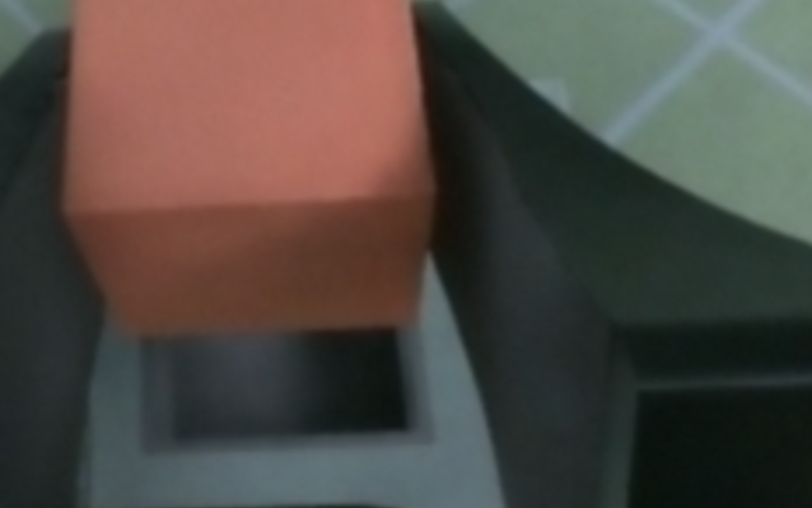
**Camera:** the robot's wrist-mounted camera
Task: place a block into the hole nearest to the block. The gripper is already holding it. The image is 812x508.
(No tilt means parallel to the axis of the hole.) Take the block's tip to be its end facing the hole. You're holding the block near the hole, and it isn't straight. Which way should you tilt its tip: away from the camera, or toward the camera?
away
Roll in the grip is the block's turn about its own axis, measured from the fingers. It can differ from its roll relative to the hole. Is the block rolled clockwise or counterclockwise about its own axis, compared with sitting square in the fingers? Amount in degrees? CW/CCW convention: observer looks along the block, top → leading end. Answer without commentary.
clockwise, 0.1°
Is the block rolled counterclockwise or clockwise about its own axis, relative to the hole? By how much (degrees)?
clockwise, 0.6°
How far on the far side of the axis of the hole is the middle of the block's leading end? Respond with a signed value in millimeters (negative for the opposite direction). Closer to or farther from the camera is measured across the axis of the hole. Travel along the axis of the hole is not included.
5.0
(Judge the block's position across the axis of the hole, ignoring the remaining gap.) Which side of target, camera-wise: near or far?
Far.
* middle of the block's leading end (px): (261, 197)
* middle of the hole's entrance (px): (277, 307)
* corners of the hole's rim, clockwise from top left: (153, 200), (389, 185), (420, 431), (153, 441)
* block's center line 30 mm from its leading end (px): (242, 71)
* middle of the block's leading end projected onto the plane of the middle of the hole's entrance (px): (273, 274)
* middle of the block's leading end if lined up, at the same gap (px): (265, 234)
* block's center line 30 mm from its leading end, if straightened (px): (243, 80)
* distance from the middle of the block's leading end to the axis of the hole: 5.0 mm
